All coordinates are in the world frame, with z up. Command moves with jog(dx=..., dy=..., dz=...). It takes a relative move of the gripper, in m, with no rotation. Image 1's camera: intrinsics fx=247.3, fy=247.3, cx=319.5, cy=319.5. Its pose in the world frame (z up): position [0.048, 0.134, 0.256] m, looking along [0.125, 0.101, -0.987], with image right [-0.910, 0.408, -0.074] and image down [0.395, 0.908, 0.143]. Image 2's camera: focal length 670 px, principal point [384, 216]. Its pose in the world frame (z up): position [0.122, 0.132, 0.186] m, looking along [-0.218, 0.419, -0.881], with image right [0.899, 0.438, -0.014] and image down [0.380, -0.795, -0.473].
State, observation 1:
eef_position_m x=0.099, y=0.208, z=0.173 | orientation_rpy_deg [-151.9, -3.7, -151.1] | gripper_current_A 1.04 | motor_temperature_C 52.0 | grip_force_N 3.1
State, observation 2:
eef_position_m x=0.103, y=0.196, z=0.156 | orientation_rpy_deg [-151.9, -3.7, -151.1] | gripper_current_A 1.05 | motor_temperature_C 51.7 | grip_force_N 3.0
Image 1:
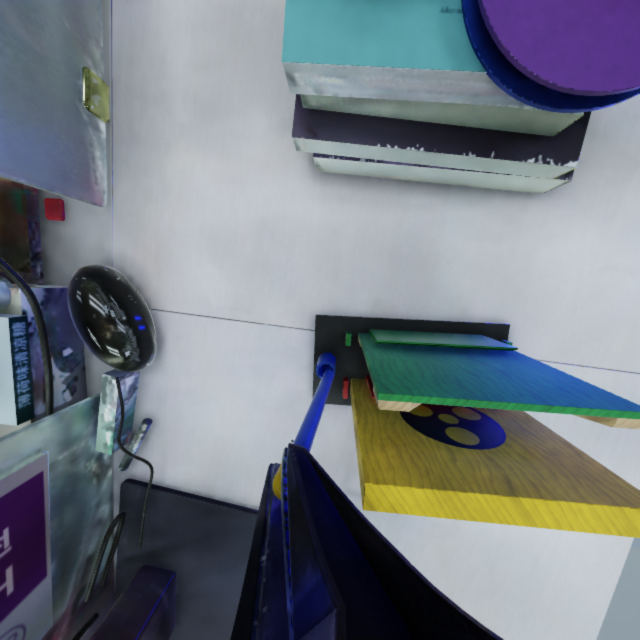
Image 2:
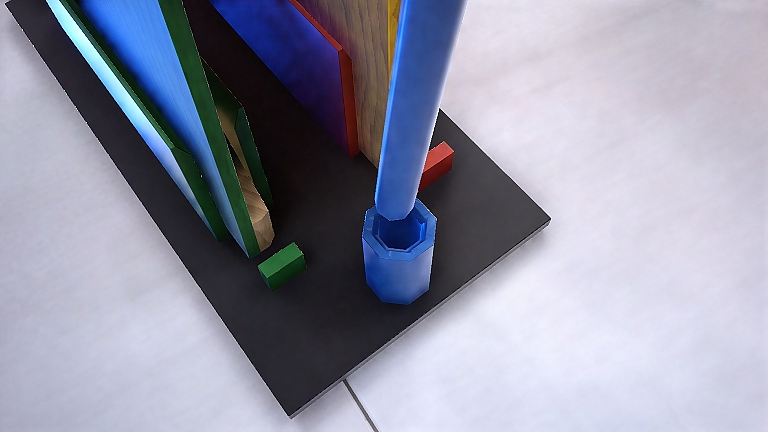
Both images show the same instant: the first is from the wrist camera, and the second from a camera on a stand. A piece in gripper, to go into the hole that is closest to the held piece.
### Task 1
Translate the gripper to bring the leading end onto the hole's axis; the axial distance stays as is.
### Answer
jog(dx=0.003, dy=-0.002, dz=0.000)
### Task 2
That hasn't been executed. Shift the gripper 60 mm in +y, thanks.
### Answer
jog(dx=0.000, dy=0.060, dz=0.000)
